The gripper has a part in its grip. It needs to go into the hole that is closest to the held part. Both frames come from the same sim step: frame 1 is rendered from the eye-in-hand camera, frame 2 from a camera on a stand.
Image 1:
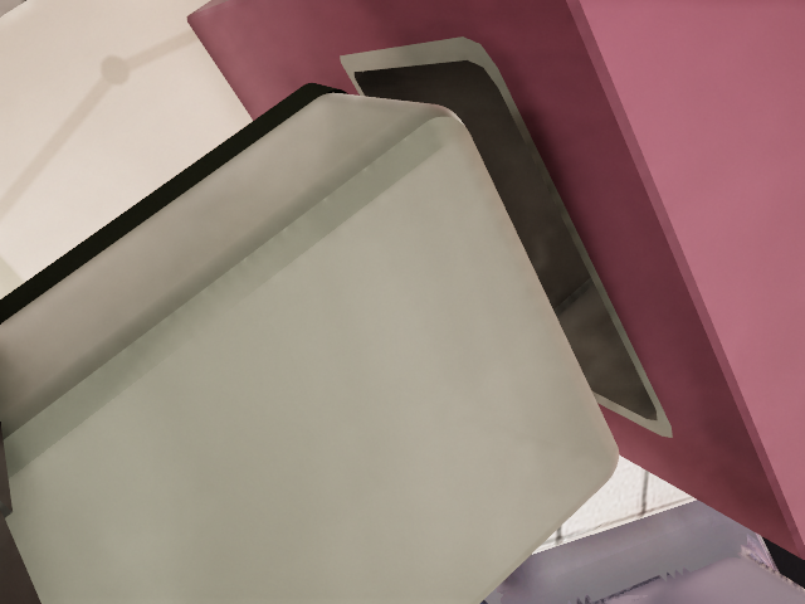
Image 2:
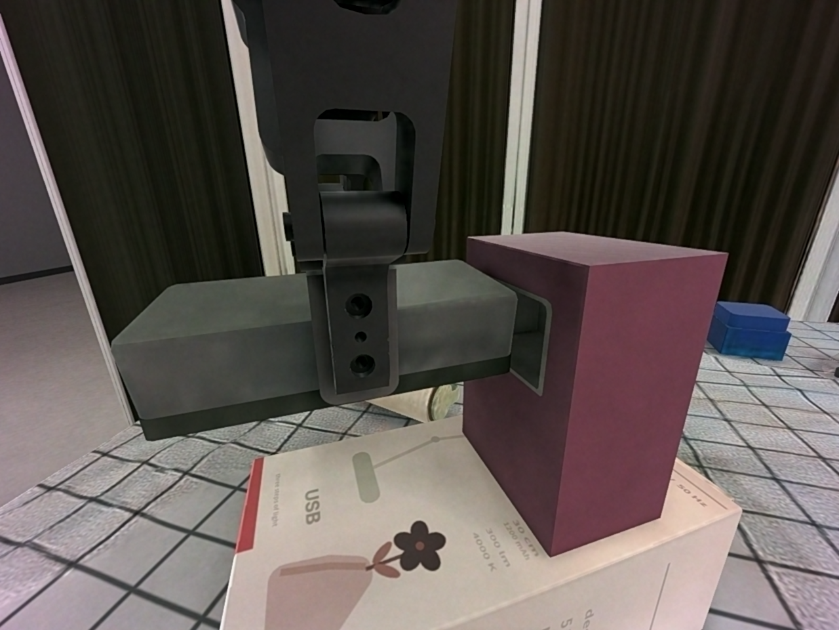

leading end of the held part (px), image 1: x=476, y=267
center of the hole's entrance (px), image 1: x=503, y=244
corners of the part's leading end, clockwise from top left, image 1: x=319, y=74, x=463, y=96, x=632, y=459, x=483, y=364
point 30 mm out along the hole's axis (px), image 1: x=313, y=403
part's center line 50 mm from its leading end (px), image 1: x=98, y=577
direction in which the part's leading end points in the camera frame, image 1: [0.76, -0.62, 0.22]
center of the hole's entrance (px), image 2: x=504, y=325
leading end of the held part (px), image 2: x=484, y=310
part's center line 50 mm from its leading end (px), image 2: x=356, y=327
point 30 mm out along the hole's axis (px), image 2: x=432, y=335
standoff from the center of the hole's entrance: 7.1 mm
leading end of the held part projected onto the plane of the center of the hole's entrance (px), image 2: x=500, y=308
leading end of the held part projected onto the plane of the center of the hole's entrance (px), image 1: x=521, y=229
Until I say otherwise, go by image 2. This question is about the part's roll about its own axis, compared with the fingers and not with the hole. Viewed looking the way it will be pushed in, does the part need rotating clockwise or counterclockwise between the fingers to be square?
counterclockwise
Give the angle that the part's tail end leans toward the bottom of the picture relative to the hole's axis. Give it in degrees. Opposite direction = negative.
1
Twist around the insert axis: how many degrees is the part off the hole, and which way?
5°, clockwise
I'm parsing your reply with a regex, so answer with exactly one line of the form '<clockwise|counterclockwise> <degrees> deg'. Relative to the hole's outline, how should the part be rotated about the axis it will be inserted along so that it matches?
counterclockwise 5 deg
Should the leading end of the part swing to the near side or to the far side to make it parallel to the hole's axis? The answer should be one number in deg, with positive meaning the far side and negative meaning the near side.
0
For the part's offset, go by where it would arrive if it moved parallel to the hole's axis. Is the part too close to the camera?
No.
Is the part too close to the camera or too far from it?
Too far
